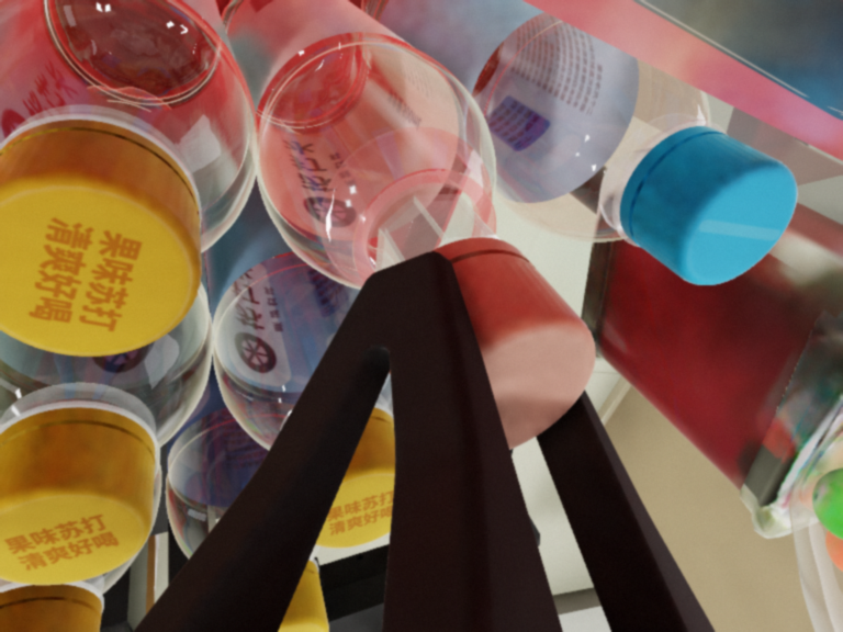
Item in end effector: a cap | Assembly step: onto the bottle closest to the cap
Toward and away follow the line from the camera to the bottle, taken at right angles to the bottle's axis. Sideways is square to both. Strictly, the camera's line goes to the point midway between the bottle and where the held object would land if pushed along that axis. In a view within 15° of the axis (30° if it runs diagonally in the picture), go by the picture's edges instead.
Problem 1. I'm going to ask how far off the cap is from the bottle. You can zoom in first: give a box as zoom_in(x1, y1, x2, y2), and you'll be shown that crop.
zoom_in(330, 170, 620, 460)
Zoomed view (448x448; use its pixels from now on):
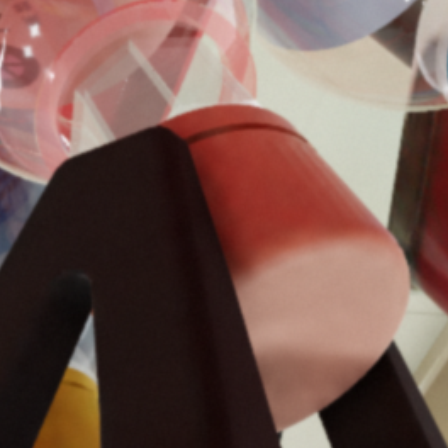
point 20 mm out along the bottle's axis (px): (277, 294)
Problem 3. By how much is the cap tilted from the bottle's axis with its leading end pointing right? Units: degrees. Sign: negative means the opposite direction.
-1
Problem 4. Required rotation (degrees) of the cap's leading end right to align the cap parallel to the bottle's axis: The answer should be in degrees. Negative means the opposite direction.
+1
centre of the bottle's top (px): (202, 186)
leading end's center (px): (194, 220)
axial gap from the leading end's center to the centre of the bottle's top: 7.9 mm
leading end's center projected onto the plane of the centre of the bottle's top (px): (168, 180)
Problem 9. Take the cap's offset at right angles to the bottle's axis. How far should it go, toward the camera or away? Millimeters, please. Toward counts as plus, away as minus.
-3.8 mm
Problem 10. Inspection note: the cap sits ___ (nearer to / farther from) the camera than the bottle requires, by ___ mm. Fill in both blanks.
Nearer to, 3.8 mm
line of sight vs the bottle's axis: 42 degrees
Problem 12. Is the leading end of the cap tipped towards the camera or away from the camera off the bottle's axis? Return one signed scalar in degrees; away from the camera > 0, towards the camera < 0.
-5
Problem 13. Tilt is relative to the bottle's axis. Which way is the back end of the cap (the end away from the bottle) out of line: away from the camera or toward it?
Away from the camera
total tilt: 5 degrees
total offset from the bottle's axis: 4.8 mm
